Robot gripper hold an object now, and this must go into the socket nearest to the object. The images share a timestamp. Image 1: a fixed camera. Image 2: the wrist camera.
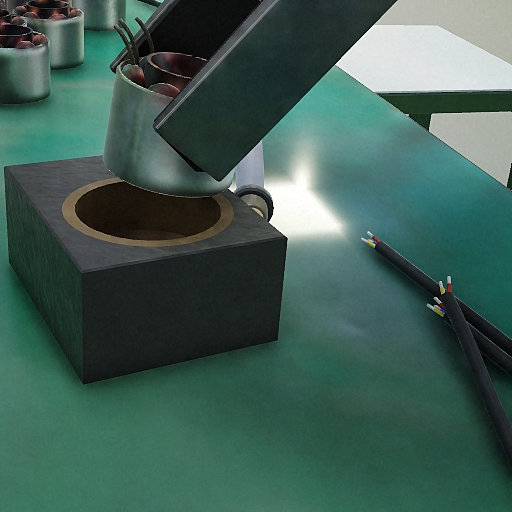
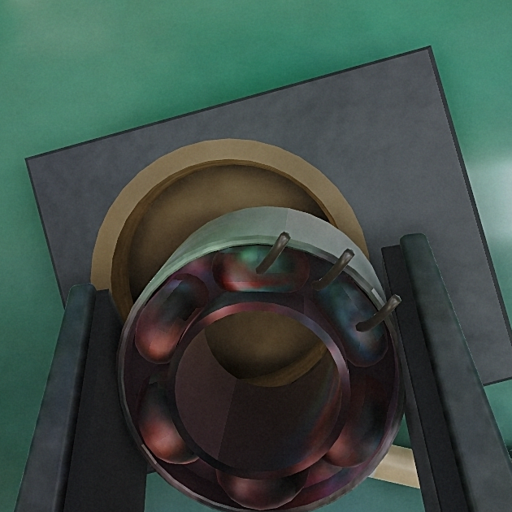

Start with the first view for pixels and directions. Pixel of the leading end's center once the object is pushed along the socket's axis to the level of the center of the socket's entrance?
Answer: (167, 198)
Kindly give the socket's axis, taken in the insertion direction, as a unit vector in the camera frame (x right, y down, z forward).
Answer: [-0.07, 0.89, 0.45]
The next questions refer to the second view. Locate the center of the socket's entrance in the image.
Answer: (229, 278)
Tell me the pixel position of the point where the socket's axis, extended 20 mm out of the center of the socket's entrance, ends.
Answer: (223, 287)
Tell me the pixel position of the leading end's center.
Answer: (268, 322)
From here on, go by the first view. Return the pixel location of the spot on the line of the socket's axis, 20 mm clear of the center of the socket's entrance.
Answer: (150, 153)
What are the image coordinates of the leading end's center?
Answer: (168, 169)
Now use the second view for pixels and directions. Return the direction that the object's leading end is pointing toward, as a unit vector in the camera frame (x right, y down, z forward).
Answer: [0.08, -0.12, 0.99]
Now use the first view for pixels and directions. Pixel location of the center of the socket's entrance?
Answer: (148, 208)
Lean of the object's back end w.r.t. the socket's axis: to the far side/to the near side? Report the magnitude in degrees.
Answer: Near side, 0.7 deg
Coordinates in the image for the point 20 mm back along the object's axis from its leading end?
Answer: (178, 114)
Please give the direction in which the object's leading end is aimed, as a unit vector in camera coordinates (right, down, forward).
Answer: [-0.22, 0.87, 0.44]
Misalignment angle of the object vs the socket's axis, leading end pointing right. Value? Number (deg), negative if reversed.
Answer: -8.5
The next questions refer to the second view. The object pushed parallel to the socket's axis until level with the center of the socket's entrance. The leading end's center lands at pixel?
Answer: (269, 315)
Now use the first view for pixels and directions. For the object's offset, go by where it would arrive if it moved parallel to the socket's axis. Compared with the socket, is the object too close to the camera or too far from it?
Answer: Too far
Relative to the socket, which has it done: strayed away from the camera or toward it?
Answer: away
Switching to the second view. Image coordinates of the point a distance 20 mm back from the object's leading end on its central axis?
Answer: (263, 355)
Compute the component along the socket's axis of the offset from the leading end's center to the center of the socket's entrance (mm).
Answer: 11.0 mm
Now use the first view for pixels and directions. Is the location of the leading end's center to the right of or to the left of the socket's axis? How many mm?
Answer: Right, 6.2 mm
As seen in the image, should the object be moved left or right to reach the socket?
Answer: Left
